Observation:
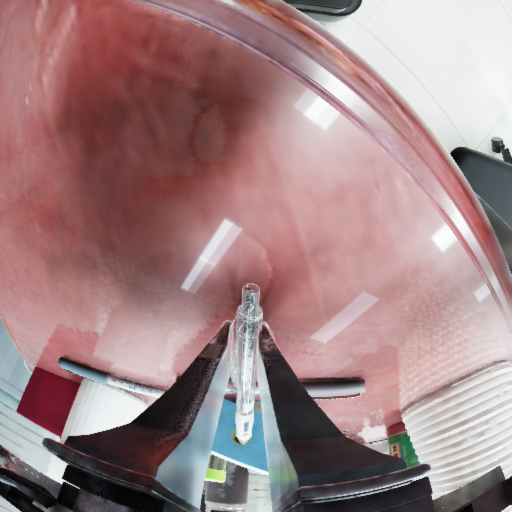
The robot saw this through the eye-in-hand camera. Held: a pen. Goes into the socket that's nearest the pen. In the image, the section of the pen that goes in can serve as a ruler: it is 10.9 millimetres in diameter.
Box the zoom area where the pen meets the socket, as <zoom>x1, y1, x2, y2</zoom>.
<zoom>190, 390, 290, 490</zoom>
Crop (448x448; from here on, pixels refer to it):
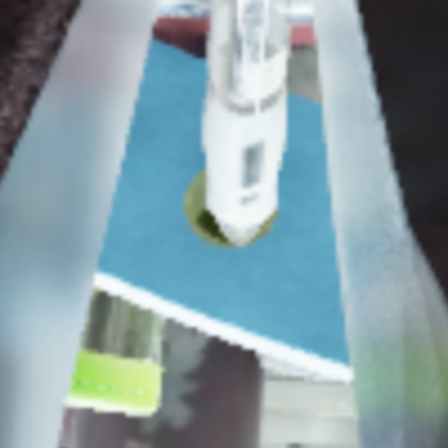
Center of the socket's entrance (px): [231, 205]
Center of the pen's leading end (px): [239, 237]
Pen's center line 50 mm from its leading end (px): [244, 108]
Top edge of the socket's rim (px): [231, 169]
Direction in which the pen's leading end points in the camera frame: [-0.05, 0.90, 0.44]

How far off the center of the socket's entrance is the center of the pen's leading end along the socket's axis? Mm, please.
Unclear when looking along the axis: probably 0 to 22 mm. A look from the side would settle it.
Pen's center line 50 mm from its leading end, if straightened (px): [247, 187]
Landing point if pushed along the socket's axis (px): [238, 242]

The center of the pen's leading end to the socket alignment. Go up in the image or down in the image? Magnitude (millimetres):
Up, 7.1 mm

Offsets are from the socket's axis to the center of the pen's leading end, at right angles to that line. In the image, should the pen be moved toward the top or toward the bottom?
Top

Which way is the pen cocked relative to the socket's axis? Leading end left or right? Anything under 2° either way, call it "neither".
neither

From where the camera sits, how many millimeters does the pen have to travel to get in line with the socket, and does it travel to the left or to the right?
1.4 mm, to the left

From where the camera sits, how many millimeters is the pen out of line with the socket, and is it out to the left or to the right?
1.4 mm, to the right

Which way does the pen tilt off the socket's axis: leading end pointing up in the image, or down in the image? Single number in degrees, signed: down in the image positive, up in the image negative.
13

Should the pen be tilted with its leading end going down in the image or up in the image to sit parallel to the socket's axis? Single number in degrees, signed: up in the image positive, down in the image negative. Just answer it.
13
